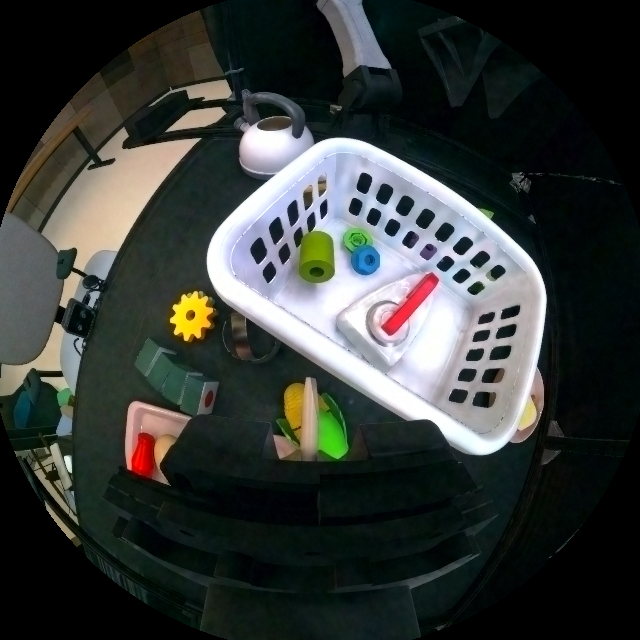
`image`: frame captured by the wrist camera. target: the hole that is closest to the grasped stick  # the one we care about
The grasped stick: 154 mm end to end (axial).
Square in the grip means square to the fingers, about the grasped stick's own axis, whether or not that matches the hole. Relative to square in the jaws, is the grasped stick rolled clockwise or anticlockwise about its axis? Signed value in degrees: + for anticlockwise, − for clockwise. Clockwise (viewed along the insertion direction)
18

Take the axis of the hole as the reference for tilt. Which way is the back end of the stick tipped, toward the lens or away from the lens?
Away from the lens

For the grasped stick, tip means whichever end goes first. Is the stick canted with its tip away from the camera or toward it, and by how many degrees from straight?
Tip toward the camera, 11°

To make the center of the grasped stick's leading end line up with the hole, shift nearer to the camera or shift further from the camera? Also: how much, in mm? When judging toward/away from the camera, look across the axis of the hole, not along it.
2.5 mm further
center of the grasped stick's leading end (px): [311, 377]
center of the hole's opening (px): [316, 272]
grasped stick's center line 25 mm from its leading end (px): [310, 413]
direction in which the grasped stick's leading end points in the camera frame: [0.02, -0.95, 0.31]
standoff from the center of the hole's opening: 96.0 mm
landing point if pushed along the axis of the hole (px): [313, 270]
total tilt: 11°
